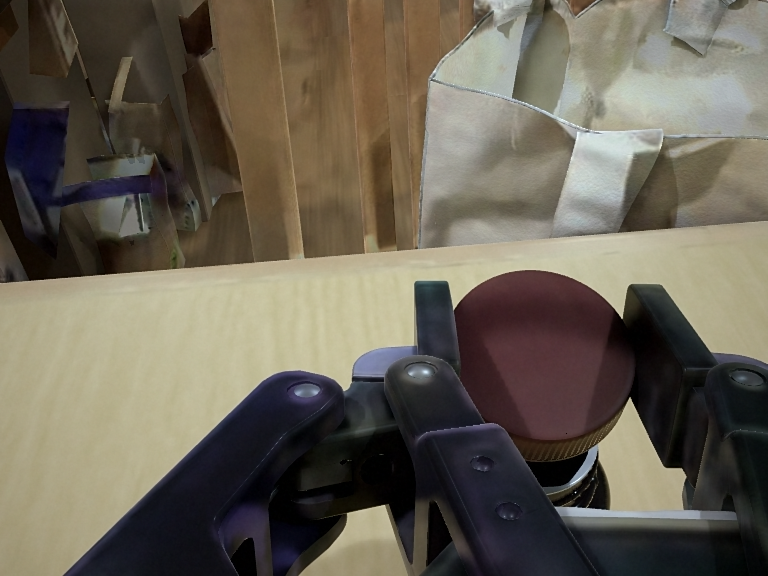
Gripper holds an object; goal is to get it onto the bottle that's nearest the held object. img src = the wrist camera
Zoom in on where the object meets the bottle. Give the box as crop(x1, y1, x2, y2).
crop(360, 210, 700, 550)
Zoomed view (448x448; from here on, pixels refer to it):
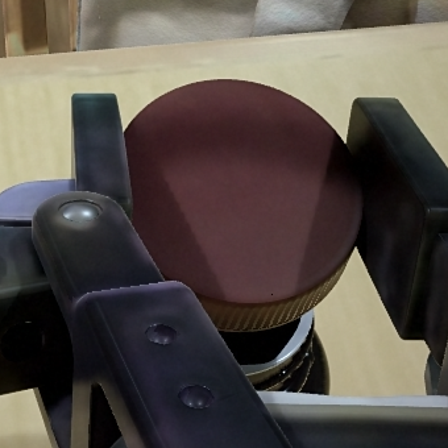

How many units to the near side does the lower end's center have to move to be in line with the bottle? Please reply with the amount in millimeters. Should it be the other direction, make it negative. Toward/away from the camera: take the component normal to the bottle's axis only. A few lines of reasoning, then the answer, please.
Lower end at (225,212), bottle at (218,294)
Gap along the axis ≈ 25.6 mm
Pushed straight on, it lands at (215,306)
Its miss has a component of 12.3 px to the near side
Scale that way ≈ 4.3 px/mm
Offset = 12.3 / 4.3 = 2.9 mm
Answer: -2.9

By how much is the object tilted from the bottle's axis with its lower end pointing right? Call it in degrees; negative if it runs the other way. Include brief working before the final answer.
Lower end at (225,212)
10 mm back along its center line: (236,185)
If it were straight, that would be at (230,170)
The difference has a component of 7.1 px right
At about 6.37 px/mm, that's 7.1 / 6.37 = 1.1 mm
Its back end leans asin(1.1 / 10) = 6° that way, so its lower end points left
Answer: -6

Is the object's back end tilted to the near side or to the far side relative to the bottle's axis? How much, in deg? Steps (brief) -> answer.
If it were straight, the object would be seen about 43° from end-on
It's seen about 27° from end-on
Its back end leans 43 - 27 = 16° to the near side, so its lower end points to the far side
Answer: Near side, 16 degrees

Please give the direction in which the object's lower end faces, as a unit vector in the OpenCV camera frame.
[0.00, 0.52, 0.85]
